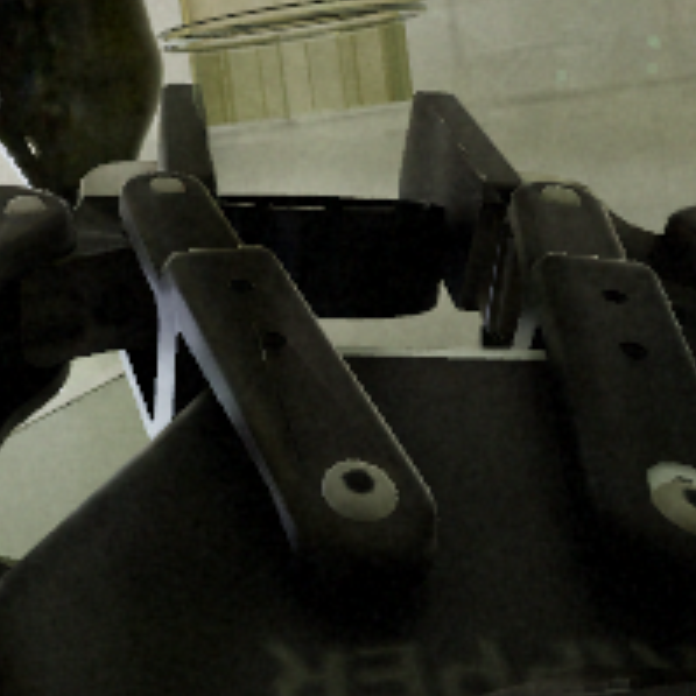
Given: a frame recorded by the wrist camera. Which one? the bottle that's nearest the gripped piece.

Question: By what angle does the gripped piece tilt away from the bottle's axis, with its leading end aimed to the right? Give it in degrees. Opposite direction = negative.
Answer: +9
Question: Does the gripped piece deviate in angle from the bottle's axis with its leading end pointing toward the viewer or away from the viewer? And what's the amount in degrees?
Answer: away, 3°
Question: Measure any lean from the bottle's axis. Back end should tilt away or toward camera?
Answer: away
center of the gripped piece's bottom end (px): (315, 200)
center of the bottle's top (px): (302, 114)
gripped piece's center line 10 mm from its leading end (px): (313, 261)
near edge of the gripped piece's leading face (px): (318, 208)
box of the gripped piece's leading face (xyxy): [191, 192, 445, 210]
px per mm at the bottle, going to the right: 6.3
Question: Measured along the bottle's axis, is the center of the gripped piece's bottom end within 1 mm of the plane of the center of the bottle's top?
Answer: no
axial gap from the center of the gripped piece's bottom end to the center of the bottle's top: 14 mm
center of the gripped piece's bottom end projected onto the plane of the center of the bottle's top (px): (304, 114)
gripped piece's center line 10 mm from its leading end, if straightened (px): (323, 260)
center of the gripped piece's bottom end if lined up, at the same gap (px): (313, 200)
